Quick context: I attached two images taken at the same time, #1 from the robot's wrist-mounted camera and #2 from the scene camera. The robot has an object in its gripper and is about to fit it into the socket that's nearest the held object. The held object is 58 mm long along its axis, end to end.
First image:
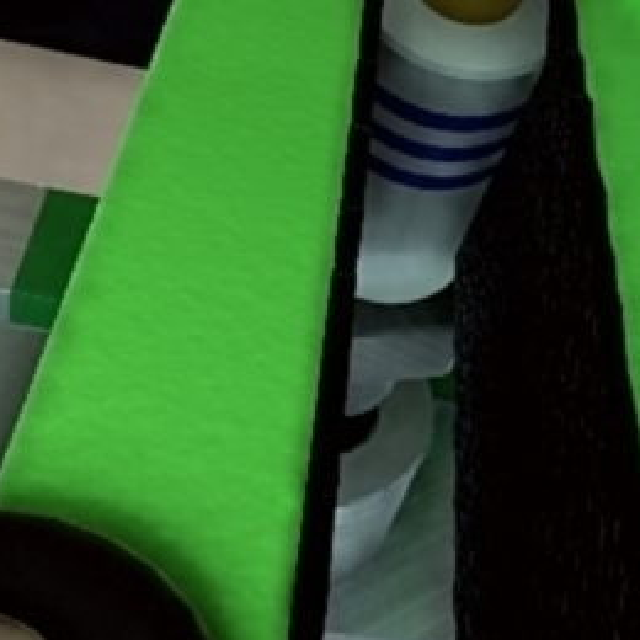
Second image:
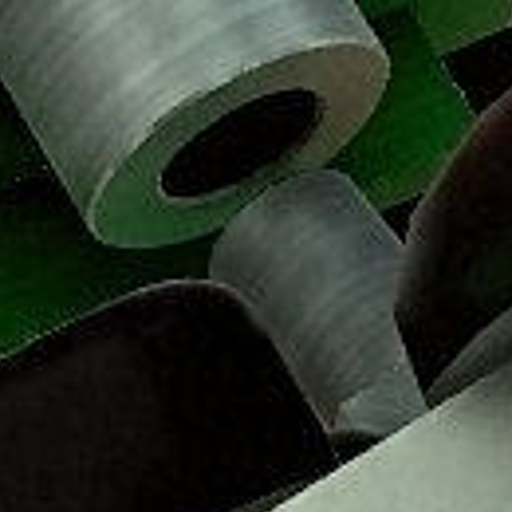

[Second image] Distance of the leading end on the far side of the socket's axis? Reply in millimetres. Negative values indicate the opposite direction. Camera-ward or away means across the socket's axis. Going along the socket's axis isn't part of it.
0.1

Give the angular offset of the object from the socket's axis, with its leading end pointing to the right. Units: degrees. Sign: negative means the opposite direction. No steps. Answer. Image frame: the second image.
-7

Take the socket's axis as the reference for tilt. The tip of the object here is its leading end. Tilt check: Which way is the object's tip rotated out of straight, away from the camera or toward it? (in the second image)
The tip is rotated 11° away from the camera.

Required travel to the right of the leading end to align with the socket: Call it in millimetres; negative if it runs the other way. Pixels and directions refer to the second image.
0.5

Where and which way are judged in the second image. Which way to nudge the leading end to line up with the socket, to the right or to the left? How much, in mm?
right, 0.5 mm

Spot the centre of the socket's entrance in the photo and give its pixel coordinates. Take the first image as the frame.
(321, 397)

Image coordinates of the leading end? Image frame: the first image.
(339, 359)

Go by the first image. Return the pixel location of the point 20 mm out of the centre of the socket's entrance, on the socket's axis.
(369, 252)

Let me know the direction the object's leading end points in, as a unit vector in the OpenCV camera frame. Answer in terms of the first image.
[-0.19, 0.55, 0.82]

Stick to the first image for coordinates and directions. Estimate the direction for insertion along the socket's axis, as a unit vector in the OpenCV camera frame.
[-0.25, 0.71, 0.66]

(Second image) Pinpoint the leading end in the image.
(279, 229)

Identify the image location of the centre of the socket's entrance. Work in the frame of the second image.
(240, 146)

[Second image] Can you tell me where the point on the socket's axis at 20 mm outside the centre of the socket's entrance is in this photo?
(409, 430)

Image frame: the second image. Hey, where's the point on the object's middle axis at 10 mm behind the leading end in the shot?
(373, 348)

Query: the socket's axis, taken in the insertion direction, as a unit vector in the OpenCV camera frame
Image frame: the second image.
[-0.47, -0.83, 0.31]

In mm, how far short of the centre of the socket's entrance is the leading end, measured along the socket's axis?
5.6 mm

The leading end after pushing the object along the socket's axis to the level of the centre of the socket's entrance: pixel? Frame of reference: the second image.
(233, 151)

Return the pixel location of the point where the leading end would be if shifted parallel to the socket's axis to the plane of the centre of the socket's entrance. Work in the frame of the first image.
(327, 396)
